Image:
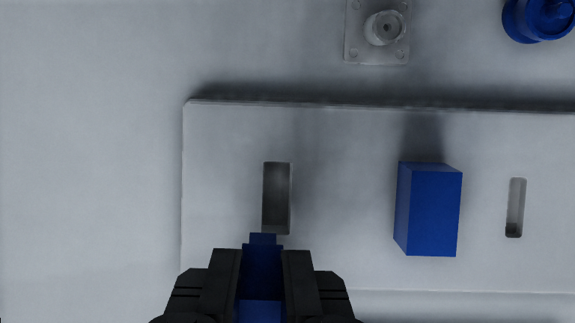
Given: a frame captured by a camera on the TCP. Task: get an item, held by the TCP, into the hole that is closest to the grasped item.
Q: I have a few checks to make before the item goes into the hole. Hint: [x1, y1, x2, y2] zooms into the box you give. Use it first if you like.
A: [180, 73, 430, 323]
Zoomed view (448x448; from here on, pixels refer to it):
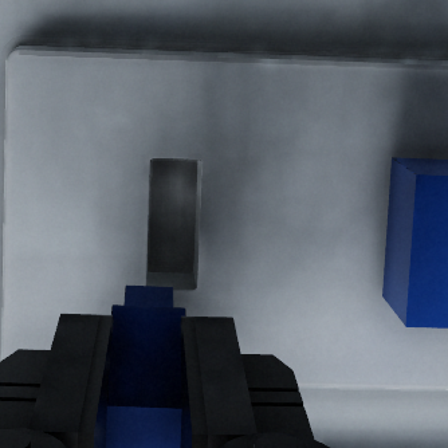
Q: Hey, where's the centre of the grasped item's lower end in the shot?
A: [146, 345]
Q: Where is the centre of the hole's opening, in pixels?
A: [173, 224]
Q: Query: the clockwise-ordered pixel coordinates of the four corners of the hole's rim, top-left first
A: [148, 160], [199, 160], [197, 288], [147, 288]
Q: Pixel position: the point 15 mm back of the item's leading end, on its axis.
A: [144, 398]
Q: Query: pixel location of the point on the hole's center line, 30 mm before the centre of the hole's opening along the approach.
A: [180, 274]
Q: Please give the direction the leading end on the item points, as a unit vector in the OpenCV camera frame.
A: [-0.02, -0.31, 0.95]
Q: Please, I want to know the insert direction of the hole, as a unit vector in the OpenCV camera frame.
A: [-0.05, -0.15, 0.99]
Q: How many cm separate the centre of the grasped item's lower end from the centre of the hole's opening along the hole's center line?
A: Unclear from nearly end-on: probably 0.00 to 1.70 cm. A side view would help.
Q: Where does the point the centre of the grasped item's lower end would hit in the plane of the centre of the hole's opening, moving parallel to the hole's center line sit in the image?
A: [146, 330]
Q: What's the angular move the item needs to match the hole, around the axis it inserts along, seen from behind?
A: 2 degrees counterclockwise
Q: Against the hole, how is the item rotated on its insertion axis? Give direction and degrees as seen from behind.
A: Clockwise 2°
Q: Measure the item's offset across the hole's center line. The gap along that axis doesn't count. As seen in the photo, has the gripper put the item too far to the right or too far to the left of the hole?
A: It has put it too far to the left.
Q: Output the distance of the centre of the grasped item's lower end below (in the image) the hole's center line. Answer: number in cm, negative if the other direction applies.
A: 1.59
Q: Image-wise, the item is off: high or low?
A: Low
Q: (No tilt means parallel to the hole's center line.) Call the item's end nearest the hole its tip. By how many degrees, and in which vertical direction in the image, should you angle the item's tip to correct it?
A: 10° down
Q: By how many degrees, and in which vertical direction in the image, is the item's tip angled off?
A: 10° up
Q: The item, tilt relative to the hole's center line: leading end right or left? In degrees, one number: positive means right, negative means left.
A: 1
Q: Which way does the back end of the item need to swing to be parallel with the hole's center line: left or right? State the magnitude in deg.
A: Right, 1°
